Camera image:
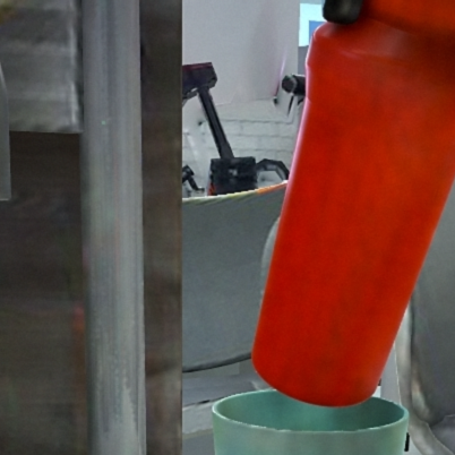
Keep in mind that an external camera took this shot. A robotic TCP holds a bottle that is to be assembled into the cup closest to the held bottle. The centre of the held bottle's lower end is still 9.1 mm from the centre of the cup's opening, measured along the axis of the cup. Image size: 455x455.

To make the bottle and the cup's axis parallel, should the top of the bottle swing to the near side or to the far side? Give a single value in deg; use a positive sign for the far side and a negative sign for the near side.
20
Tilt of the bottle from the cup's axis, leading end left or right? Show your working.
Leading end at (313, 373)
50 mm back along its center line: (370, 174)
If it were straight, that would be at (319, 160)
The difference has a component of 49.5 px right
At about 4.54 px/mm, that's 49.5 / 4.54 = 10.9 mm
Its top leans asin(10.9 / 50) = 13° that way, so its leading end points left
=> left
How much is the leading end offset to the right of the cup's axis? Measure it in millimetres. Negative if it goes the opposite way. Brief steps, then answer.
Leading end at (313, 373), cup at (310, 408)
Gap along the axis ≈ 9.1 mm
Pushed straight in, it lands at (312, 409)
Its miss has a component of 2.3 px right
Scale that way ≈ 4.1 px/mm
Offset = 2.3 / 4.1 = 0.6 mm
=> 0.6
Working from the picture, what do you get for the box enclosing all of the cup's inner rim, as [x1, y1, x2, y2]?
[217, 389, 404, 430]
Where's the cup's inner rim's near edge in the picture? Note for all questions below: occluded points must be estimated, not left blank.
(309, 430)
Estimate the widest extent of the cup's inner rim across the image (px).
186 px
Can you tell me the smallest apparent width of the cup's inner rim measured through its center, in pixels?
41 px
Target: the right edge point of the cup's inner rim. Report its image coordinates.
(403, 410)
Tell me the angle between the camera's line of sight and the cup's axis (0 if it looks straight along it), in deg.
78 deg
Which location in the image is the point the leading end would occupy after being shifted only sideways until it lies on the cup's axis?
(311, 371)
